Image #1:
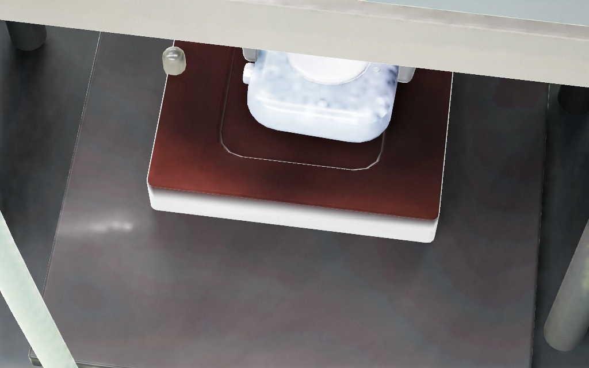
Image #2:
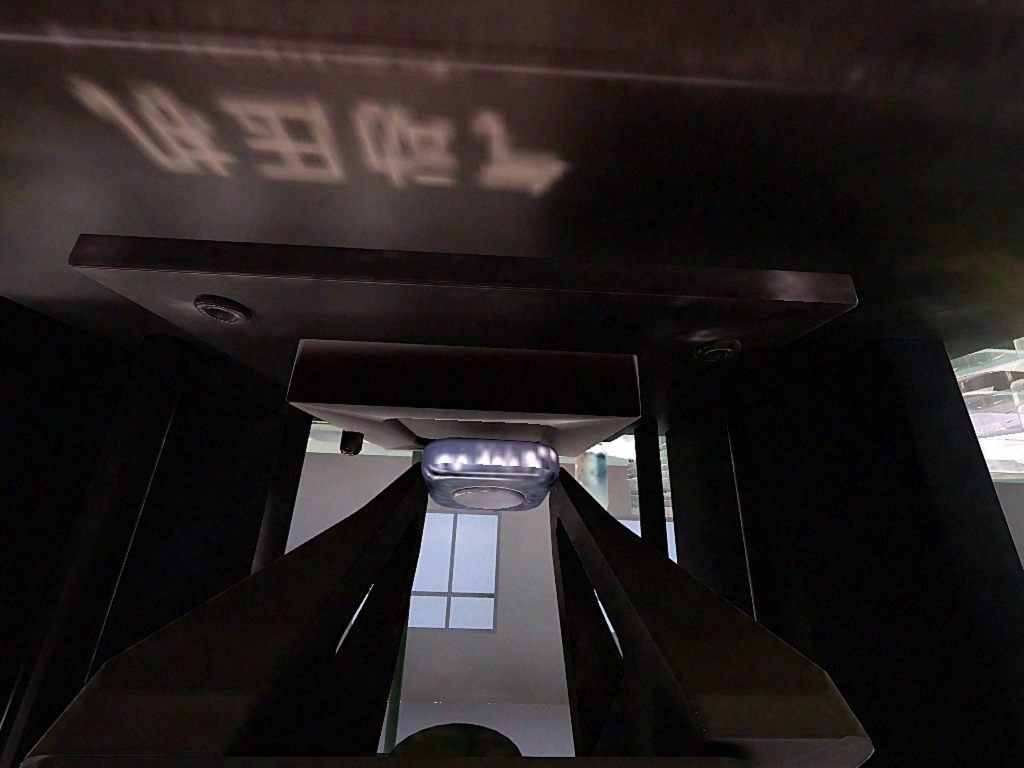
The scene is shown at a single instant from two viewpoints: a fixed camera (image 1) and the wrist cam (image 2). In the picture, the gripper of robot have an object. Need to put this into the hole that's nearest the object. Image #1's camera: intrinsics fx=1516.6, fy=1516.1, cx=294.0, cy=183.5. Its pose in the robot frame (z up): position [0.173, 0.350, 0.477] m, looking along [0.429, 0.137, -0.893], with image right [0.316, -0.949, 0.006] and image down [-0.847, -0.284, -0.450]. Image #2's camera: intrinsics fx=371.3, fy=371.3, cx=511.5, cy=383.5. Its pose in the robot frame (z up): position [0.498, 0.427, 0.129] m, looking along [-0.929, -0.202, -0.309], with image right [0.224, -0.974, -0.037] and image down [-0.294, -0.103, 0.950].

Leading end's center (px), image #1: (326, 80)
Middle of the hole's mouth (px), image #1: (308, 82)
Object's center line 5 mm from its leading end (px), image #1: (327, 67)
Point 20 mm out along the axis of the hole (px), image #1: (310, 44)
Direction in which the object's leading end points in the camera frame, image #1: [-0.05, 0.64, 0.76]
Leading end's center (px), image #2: (489, 464)
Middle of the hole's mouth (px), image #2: (475, 438)
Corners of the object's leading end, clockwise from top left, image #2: (421, 432), (563, 440), (538, 486), (435, 482)
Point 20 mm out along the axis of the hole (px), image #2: (470, 504)
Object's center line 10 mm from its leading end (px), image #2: (488, 496)
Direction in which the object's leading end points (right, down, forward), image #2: [0.02, -0.85, 0.52]
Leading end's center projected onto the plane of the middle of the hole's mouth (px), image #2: (491, 440)
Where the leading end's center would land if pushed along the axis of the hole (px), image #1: (325, 94)

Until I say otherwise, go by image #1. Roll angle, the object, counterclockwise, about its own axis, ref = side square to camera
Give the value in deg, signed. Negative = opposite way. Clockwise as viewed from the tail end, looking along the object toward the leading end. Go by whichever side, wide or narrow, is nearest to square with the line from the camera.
-5.9

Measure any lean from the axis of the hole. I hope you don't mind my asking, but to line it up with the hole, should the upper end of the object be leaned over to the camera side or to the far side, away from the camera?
Camera side

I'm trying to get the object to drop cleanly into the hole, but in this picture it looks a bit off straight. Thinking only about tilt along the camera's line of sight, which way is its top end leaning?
Away from the camera

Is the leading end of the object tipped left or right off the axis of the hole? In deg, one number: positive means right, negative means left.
-1.7

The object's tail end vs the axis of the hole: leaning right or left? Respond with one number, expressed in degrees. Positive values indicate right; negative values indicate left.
1.7

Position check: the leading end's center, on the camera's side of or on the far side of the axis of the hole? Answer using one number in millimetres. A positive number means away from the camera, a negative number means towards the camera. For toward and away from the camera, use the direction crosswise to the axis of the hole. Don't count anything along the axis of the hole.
-3.6
